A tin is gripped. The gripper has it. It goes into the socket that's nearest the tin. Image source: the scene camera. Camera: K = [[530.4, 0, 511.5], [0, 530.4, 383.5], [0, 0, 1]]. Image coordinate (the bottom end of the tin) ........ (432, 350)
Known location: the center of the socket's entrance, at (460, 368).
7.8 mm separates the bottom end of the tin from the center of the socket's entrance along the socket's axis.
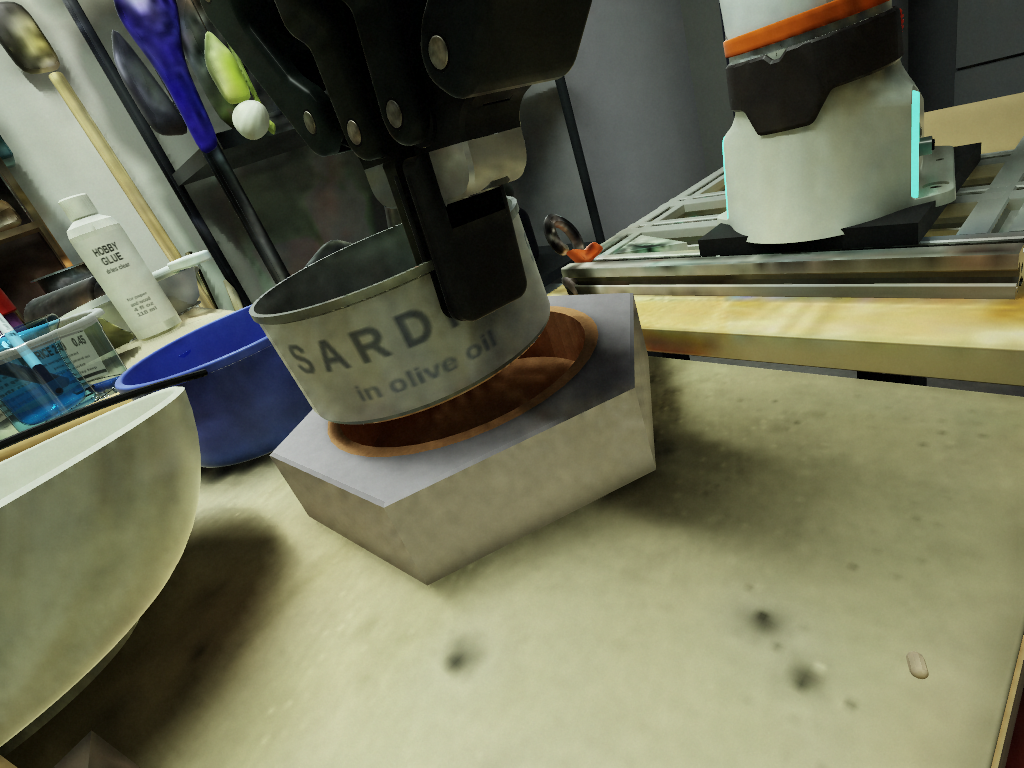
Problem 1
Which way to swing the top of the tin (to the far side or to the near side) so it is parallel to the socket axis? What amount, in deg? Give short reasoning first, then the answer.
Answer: If it were straight, the tin would be seen about 71° from end-on
It's seen about 70° from end-on
Its top leans 71 - 70 = 1° to the near side, so its bottom points to the far side
Answer: Far side, 1°
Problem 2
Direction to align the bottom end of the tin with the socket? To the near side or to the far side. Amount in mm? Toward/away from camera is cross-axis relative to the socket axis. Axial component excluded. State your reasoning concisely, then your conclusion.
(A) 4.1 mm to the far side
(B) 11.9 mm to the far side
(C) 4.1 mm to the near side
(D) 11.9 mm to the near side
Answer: Bottom at (432, 350), socket at (460, 368)
Gap along the axis ≈ 7.8 mm
Pushed straight in, it lands at (441, 370)
Its miss has a component of 4.6 px to the far side
Scale that way ≈ 1.11 px/mm
Offset = 4.6 / 1.11 = 4.1 mm
Answer: C
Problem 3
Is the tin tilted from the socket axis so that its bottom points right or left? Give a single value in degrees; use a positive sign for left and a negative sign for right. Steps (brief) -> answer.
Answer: Bottom at (432, 350)
30 mm back along its center line: (392, 264)
If it were straight, that would be at (395, 263)
The difference has a component of 2.5 px left
At about 3.35 px/mm, that's 2.5 / 3.35 = 0.7 mm
Its top leans asin(0.7 / 30) = 1° that way, so its bottom points right
Answer: -1
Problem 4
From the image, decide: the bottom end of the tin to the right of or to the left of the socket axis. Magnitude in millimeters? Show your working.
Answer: Bottom at (432, 350), socket at (460, 368)
Gap along the axis ≈ 7.8 mm
Pushed straight in, it lands at (441, 370)
Its miss has a component of 18.5 px left
Scale that way ≈ 3.05 px/mm
Offset = 18.5 / 3.05 = 6.1 mm
Answer: Left, 6.1 mm
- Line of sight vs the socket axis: 68°
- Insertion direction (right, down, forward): [0.32, 0.85, 0.43]
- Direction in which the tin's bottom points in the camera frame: [0.33, 0.83, 0.45]
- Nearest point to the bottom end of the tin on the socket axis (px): (452, 347)
